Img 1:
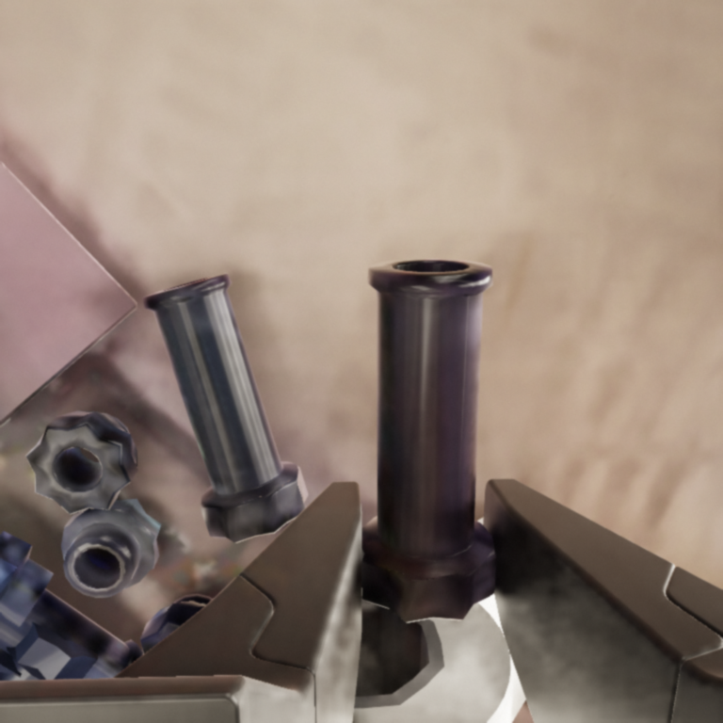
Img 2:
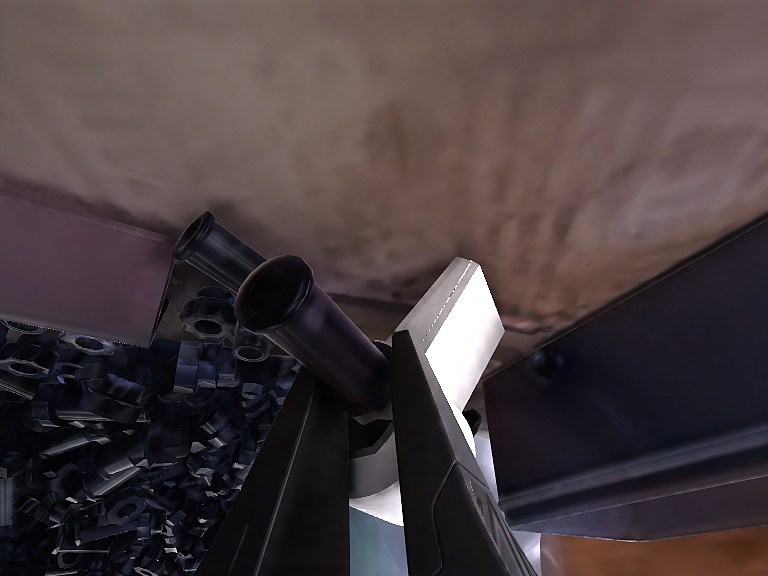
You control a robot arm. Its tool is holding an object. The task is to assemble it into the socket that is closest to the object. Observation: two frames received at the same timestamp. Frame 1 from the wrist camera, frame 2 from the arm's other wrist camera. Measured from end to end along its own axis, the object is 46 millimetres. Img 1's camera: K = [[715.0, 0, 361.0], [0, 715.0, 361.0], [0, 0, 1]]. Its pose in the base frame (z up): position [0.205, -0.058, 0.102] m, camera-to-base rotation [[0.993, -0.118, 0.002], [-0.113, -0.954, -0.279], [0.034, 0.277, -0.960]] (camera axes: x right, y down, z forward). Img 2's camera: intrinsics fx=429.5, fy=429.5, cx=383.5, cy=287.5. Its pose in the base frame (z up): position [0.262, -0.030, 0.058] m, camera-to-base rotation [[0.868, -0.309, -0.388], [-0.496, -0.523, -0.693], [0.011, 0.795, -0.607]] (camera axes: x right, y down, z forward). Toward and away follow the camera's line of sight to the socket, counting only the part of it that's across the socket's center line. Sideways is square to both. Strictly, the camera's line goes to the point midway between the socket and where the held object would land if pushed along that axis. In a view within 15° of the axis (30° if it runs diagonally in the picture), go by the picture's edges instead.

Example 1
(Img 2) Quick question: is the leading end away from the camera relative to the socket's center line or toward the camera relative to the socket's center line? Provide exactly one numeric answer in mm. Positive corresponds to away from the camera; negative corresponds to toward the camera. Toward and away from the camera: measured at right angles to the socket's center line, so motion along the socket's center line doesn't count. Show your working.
Img 2: leading end at (377, 387), socket at (358, 411)
Img 1: leading end at (424, 584), socket at (357, 645)
Let g be the gap along the axis, d the offset away from img 2's camera, and s the offset downward in img 2
s ≈ -7.9 mm
In img 2 it looks -0.3 mm out along the axis: 0.55 g + 0.83 d + 0.05 s = -0.3
In img 1 it looks 8.2 mm out along the axis: 0.79 g + 0.42 d - 0.45 s = 8.2
Solving: g = 9.0 mm, d = -5.8 mm
Answer: -5.8
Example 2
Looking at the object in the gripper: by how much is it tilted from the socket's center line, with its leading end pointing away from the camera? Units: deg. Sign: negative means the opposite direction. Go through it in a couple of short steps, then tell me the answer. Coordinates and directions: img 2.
If it were straight, the object would be seen about 33° from end-on
It's seen about 34° from end-on
Its tail end leans 34 - 33 = 1° away from the camera, so its leading end points toward the camera
Answer: -1
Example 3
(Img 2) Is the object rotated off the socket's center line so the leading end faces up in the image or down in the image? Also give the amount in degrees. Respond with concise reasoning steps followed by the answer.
Leading end at (377, 387)
30 mm back along its center line: (316, 331)
If it were straight, that would be at (318, 330)
The difference has a component of 2.0 px down in the image
At about 4.99 px/mm, that's 2.0 / 4.99 = 0.4 mm
Its tail end leans asin(0.4 / 30) = 1° that way, so its leading end points up in the image
Answer: Up, 1°
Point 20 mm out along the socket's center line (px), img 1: (358, 521)
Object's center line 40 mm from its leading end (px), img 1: (429, 312)
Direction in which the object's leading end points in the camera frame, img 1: [0.01, 0.96, 0.28]
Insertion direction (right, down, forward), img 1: [0.00, 0.96, 0.28]
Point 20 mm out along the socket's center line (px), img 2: (322, 383)
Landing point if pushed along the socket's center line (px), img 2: (391, 400)
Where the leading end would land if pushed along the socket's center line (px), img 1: (423, 637)
